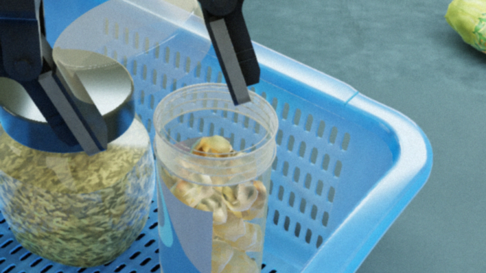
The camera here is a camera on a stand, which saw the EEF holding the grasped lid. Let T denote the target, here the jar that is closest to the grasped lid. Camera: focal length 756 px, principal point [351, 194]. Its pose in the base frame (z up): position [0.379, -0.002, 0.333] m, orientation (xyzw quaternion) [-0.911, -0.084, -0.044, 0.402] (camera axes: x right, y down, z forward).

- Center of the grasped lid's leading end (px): [141, 59]
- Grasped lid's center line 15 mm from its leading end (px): [123, 24]
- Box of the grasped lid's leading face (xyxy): [71, 20, 211, 104]
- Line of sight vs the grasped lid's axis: 64°
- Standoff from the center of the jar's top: 47 mm
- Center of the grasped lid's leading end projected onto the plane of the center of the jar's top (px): [145, 155]

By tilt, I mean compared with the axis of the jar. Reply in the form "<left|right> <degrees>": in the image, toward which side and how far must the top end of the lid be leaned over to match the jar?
right 22

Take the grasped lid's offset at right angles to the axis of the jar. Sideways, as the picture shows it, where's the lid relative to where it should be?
Too far left

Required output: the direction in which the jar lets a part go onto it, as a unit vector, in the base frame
[0.00, 0.00, -1.00]

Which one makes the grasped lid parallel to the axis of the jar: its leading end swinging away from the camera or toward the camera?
Away

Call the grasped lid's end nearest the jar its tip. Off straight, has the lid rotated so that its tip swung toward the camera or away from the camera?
Toward the camera

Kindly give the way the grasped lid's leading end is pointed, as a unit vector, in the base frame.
[0.38, 0.03, -0.93]

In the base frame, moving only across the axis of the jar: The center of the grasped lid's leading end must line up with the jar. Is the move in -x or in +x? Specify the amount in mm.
+x, 21 mm

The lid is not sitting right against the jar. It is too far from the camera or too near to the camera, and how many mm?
Too near to the camera, by 26 mm.
